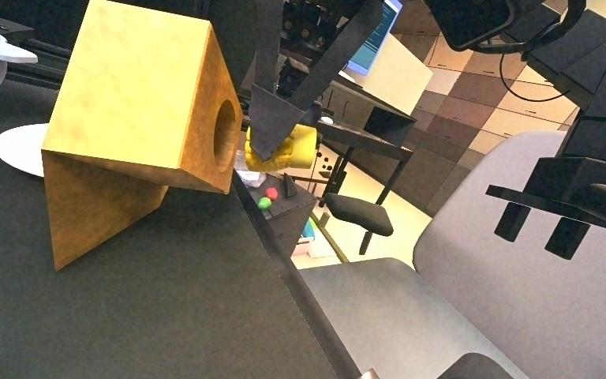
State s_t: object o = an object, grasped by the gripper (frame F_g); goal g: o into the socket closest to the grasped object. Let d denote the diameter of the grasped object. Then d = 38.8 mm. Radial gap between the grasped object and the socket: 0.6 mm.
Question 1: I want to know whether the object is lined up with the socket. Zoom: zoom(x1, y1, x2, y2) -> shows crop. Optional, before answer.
zoom(210, 60, 350, 200)
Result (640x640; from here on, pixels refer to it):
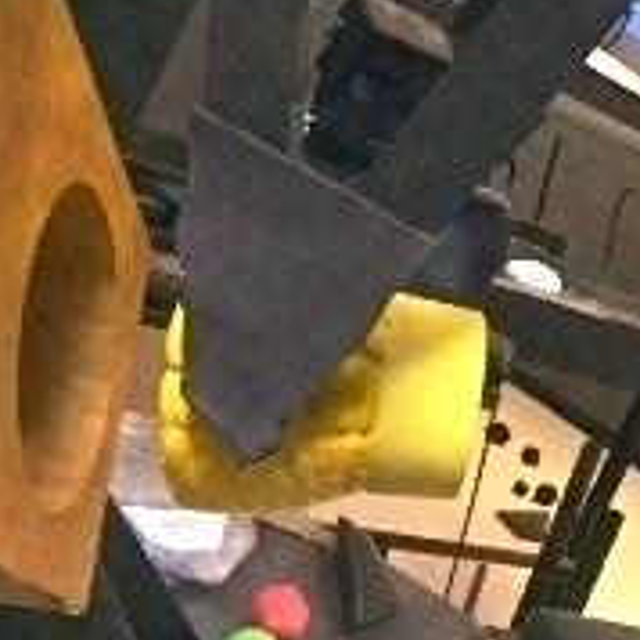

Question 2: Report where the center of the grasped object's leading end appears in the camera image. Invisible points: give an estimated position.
[187, 365]

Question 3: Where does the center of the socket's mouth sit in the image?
[74, 352]

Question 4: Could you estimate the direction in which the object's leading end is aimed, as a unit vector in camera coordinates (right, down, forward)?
[-0.99, -0.13, -0.08]

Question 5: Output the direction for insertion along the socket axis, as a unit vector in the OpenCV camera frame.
[-0.99, -0.14, -0.08]

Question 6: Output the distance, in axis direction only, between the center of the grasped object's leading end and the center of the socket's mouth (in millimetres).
12.0 mm

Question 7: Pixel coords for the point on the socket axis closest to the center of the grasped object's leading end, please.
[171, 368]

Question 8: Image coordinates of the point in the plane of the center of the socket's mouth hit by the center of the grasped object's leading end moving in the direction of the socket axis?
[98, 351]

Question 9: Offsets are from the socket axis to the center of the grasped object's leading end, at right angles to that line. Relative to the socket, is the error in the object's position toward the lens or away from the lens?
Away from the lens

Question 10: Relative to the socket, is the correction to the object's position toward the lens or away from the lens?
Toward the lens
